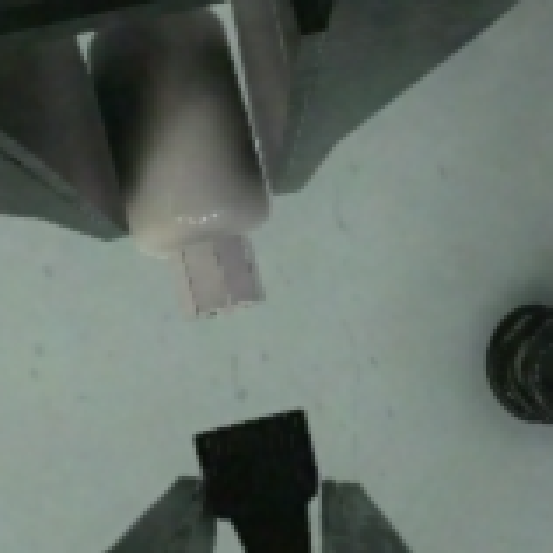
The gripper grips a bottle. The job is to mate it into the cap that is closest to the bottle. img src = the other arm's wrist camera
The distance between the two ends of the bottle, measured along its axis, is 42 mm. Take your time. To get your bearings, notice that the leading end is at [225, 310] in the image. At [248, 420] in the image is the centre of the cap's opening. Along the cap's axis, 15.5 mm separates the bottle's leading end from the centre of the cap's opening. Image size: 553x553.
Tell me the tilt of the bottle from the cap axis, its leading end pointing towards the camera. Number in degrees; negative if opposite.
0
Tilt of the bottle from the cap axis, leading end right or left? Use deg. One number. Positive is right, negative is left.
+1
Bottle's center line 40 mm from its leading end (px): [155, 39]
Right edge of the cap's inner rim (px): [295, 409]
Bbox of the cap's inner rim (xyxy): [201, 409, 295, 432]
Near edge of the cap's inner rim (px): [248, 421]
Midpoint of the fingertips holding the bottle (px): [178, 121]
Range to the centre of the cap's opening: 14.3 cm
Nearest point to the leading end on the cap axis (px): [222, 311]
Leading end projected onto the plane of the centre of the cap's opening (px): [251, 420]
